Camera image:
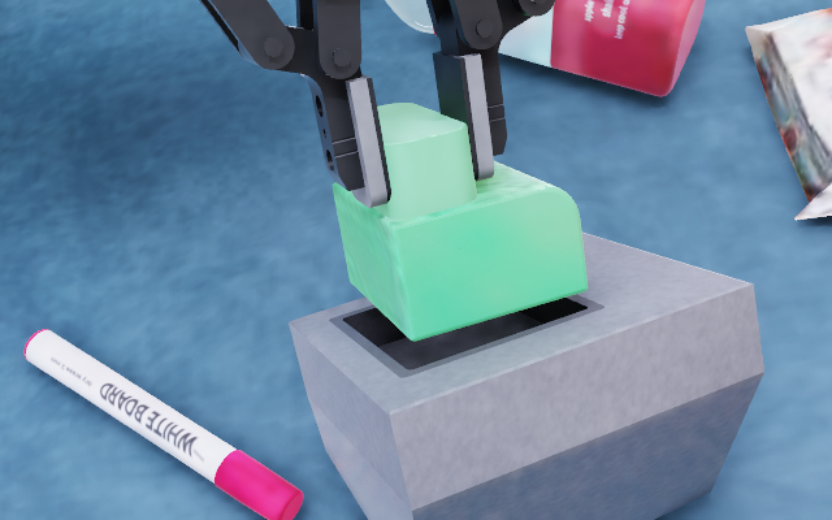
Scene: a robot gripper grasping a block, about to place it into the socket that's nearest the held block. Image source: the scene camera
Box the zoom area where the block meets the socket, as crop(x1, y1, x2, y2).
crop(210, 40, 690, 520)
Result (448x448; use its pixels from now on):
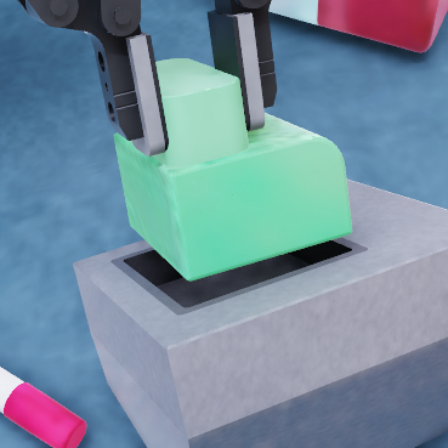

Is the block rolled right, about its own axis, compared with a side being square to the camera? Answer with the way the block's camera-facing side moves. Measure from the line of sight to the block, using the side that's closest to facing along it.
Yes

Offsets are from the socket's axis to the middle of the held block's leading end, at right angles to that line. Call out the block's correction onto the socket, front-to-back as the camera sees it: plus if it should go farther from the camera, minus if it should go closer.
+2.6 mm

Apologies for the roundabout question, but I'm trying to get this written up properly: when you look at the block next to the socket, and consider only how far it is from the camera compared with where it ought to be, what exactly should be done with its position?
Move it farther from the camera

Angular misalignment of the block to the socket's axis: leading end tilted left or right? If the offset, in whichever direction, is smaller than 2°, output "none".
Left

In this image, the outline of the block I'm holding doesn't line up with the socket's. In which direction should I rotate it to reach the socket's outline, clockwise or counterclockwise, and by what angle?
Counterclockwise, 2°.

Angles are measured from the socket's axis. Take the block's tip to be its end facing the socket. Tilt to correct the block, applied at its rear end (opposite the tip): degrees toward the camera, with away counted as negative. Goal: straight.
-3°

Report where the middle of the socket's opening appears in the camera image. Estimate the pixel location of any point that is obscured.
(231,255)

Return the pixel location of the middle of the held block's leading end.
(235,230)

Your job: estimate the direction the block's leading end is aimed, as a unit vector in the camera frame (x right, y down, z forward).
[0.15, 0.93, 0.32]

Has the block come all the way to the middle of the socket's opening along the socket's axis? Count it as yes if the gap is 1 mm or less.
No

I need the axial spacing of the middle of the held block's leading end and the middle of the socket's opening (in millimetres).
9.5 mm

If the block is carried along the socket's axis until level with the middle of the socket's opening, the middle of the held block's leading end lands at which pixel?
(240,255)
